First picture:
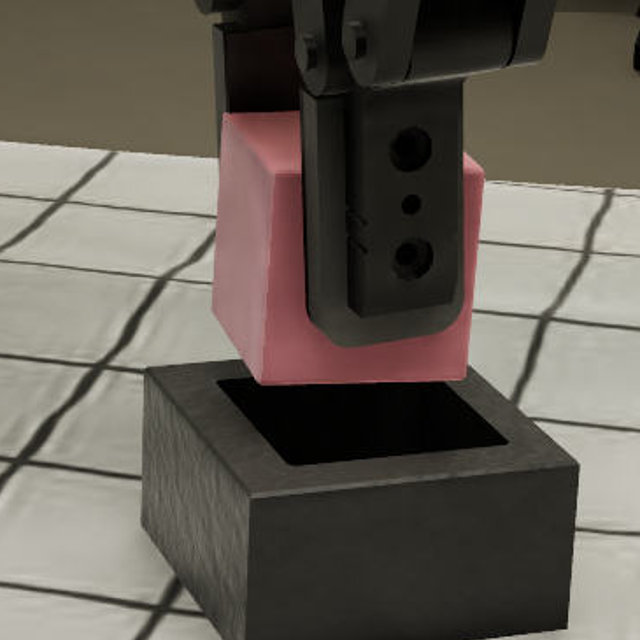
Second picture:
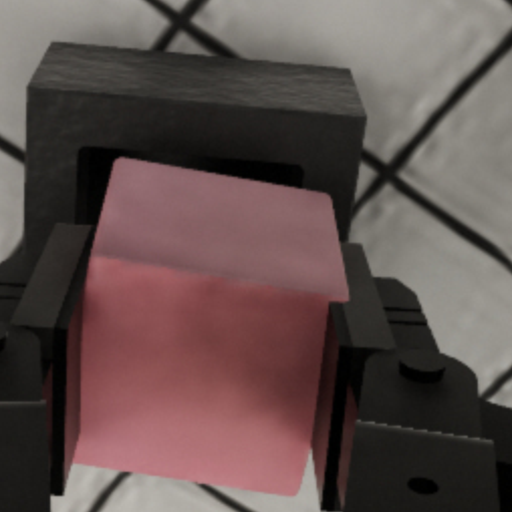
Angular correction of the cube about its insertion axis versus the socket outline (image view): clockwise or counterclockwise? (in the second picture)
counterclockwise
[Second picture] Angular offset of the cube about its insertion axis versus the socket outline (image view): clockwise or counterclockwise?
clockwise
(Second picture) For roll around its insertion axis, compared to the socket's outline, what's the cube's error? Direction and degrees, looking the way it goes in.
Clockwise 5°
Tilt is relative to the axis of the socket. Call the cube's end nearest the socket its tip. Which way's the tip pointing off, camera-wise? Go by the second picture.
Toward the camera.
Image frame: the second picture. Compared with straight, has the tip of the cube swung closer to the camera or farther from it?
closer
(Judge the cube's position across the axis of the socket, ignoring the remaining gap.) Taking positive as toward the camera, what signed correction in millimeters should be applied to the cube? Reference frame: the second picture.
-3 mm
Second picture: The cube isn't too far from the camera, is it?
No, it isn't.
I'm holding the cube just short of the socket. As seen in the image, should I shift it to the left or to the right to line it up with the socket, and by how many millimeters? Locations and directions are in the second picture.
To the left, 4 mm
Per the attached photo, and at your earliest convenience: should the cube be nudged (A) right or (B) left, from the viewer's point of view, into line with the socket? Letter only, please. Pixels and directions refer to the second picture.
B
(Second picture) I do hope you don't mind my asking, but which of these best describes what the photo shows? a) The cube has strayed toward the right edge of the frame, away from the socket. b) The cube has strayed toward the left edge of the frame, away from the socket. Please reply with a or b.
a
